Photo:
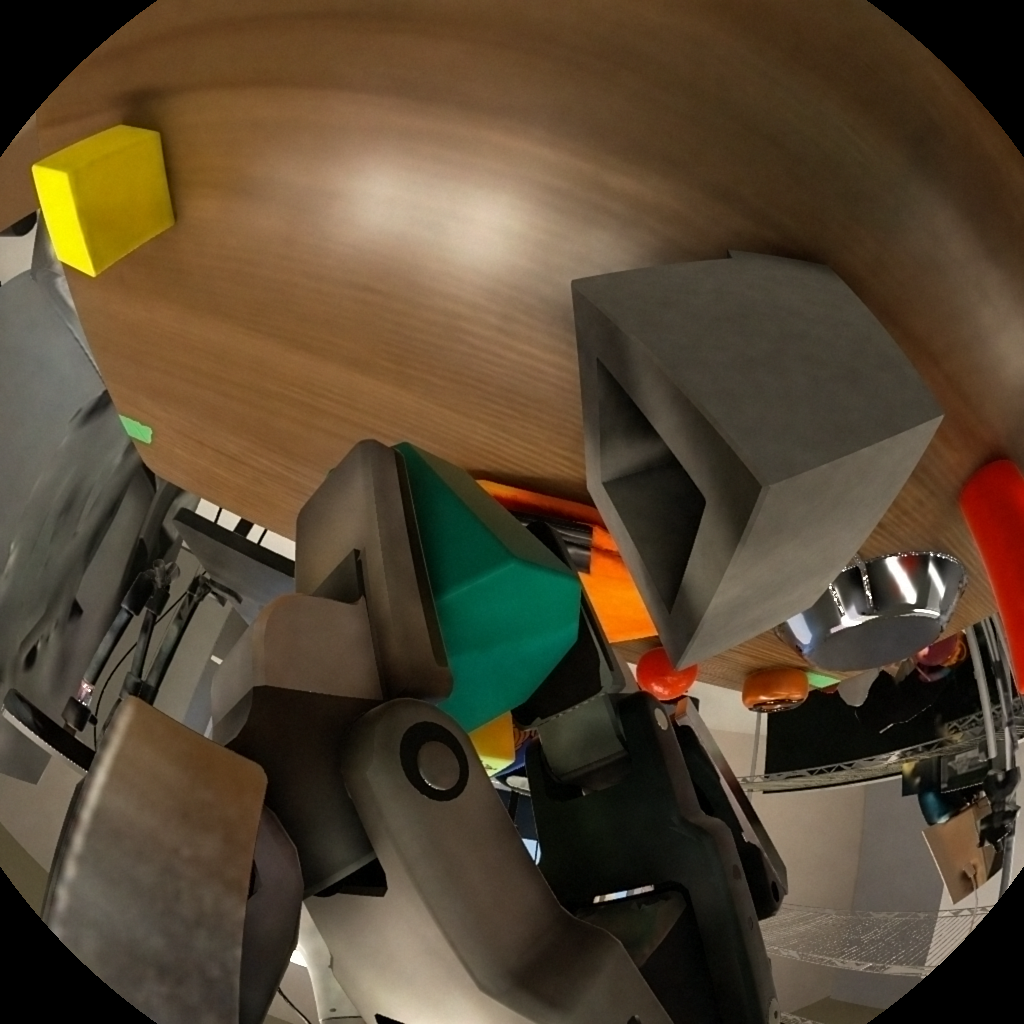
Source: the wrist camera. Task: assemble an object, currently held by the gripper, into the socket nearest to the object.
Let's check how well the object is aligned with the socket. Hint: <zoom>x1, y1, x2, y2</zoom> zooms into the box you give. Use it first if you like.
<zoom>340, 290, 810, 760</zoom>
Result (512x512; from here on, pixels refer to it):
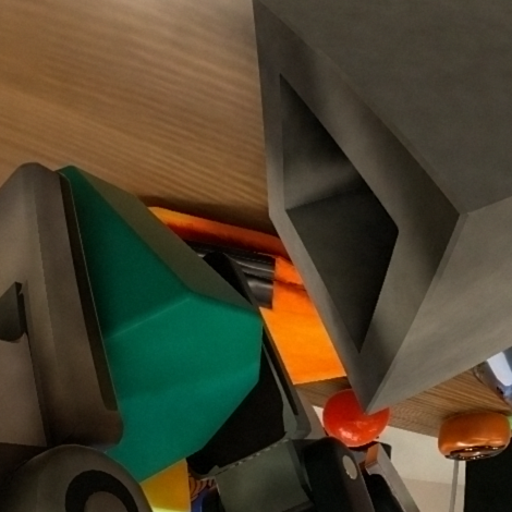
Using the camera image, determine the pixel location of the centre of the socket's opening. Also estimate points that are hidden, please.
[324, 215]
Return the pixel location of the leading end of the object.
[191, 279]
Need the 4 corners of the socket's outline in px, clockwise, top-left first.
[279, 71], [399, 229], [359, 354], [284, 209]
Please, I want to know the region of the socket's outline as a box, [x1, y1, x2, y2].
[279, 71, 399, 354]
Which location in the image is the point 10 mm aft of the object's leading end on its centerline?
[141, 303]
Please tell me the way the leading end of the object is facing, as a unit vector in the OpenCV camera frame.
[0.85, -0.37, 0.38]
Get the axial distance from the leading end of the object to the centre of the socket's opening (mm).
26.6
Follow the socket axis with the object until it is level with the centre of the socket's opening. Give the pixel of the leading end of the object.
[331, 234]
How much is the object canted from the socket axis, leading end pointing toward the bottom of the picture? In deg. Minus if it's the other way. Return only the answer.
-7.2
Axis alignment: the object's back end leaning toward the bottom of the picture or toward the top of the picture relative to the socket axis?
down
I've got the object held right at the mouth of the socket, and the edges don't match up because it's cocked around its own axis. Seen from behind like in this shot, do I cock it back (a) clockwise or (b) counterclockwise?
a
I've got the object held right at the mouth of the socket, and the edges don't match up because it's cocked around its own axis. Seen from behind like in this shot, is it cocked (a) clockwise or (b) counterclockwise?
b
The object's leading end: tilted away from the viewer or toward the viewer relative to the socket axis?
away
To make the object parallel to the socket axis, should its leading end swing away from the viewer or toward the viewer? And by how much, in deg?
20.4° toward
